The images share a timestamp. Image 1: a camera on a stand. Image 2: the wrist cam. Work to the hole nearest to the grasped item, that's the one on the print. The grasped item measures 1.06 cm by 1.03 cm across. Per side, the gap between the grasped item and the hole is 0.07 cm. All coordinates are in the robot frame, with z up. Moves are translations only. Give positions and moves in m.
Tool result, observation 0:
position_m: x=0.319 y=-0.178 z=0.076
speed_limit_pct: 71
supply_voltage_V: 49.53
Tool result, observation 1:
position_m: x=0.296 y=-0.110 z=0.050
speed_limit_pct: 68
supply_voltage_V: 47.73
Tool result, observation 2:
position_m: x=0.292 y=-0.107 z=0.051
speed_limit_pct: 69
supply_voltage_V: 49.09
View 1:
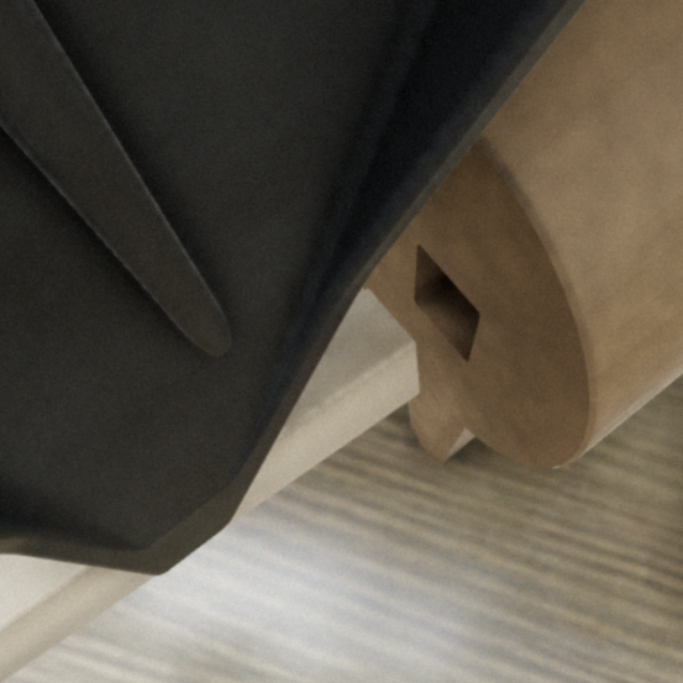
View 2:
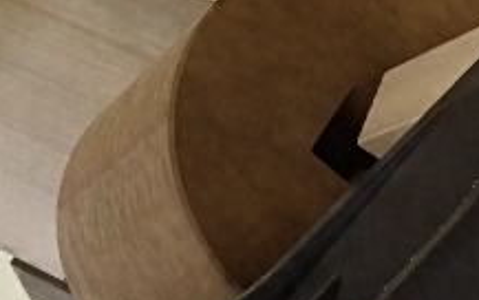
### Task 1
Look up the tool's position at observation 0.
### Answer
x=0.319 y=-0.178 z=0.076
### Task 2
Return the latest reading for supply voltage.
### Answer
49.09 V
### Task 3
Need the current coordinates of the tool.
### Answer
x=0.292 y=-0.107 z=0.051
